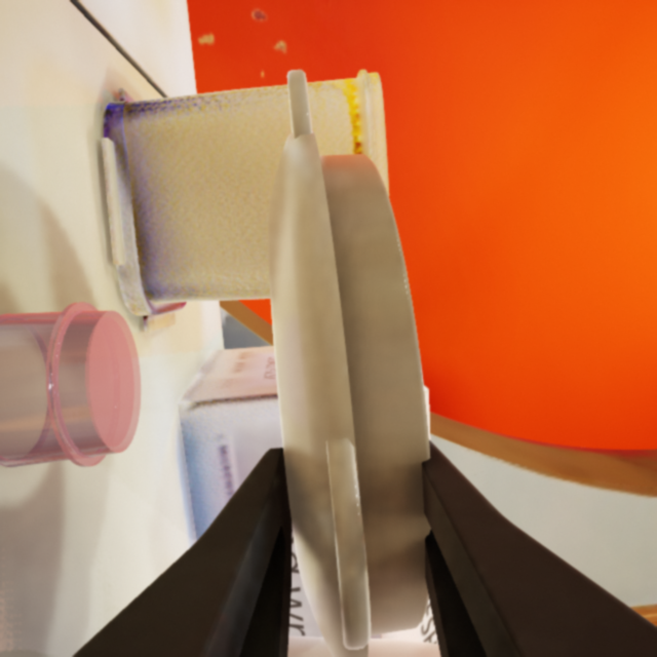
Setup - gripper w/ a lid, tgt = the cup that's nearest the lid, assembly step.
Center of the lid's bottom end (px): (287, 390)
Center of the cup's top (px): (118, 380)
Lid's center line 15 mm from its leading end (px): (339, 384)
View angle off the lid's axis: 88 deg
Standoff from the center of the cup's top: 47 mm
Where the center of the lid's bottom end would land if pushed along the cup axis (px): (118, 404)
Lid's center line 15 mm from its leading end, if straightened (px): (339, 385)

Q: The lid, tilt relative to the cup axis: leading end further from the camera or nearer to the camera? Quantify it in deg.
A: Nearer, 1 deg

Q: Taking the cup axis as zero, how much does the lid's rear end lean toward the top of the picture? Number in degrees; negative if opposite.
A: 1

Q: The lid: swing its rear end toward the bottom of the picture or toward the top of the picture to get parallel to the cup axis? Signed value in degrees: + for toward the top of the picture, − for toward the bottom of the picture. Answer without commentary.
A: -1
